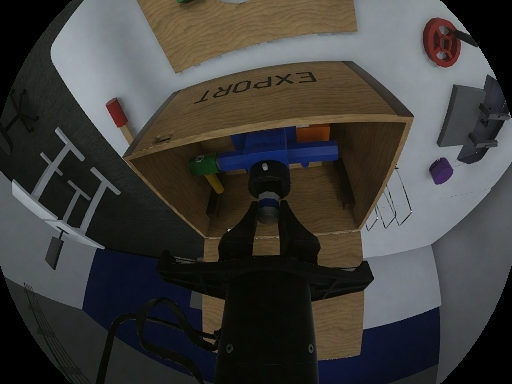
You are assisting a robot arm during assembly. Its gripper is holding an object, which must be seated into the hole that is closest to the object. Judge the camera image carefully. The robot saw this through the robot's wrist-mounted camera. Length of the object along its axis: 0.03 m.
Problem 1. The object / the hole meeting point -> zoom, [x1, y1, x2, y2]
[210, 140, 310, 240]
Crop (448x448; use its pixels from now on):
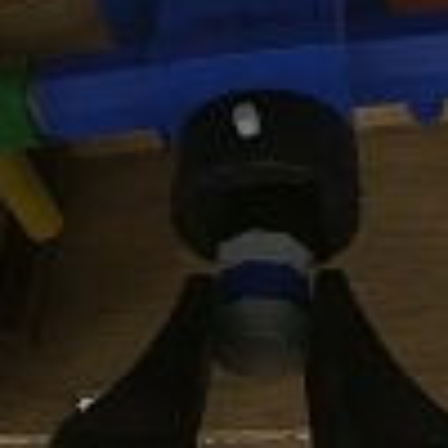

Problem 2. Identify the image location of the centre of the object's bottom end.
(263, 252)

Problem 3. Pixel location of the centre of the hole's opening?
(265, 224)

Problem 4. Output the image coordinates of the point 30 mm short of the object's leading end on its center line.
(259, 362)

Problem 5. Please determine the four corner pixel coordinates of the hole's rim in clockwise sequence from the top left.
(191, 190), (317, 179), (331, 256), (219, 264)

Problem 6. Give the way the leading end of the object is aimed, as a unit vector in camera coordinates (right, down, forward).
[0.06, -0.81, 0.59]

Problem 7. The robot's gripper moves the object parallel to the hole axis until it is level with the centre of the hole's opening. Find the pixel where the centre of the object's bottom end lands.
(263, 250)

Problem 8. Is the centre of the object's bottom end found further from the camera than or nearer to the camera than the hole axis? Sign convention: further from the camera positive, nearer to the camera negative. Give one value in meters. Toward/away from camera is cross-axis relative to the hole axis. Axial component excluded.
0.011

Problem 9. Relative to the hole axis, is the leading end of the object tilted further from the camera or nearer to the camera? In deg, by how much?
0 deg
